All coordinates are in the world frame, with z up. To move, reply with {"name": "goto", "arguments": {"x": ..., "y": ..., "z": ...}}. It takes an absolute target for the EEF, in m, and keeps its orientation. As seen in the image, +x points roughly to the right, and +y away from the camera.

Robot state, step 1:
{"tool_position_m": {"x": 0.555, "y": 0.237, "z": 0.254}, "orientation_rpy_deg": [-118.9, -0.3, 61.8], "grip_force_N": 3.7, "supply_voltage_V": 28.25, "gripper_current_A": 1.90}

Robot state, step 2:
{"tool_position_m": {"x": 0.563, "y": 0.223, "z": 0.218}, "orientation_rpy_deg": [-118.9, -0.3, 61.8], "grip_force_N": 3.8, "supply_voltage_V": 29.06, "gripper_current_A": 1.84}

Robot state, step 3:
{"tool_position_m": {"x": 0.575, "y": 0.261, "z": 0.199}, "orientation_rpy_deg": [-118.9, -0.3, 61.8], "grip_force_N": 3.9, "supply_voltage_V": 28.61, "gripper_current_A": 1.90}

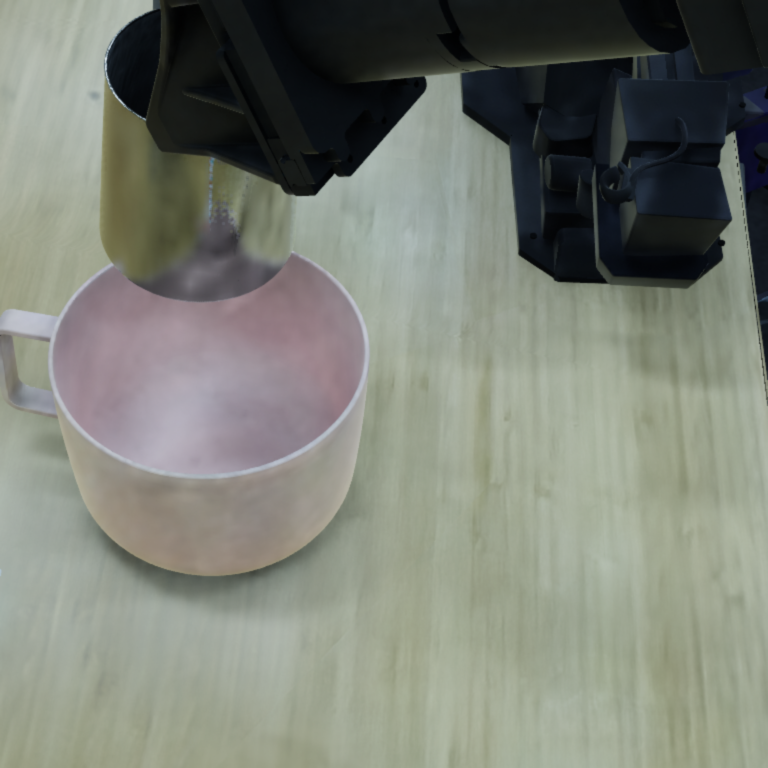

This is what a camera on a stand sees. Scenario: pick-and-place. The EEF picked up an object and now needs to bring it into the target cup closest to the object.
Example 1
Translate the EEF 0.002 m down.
{"name": "goto", "arguments": {"x": 0.575, "y": 0.261, "z": 0.197}}
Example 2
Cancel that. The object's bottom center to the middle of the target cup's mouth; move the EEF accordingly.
{"name": "goto", "arguments": {"x": 0.582, "y": 0.227, "z": 0.168}}
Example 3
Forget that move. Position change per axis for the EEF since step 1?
{"x": 0.020, "y": 0.024, "z": -0.055}
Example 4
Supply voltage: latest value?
28.61 V
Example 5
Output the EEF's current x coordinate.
0.575 m
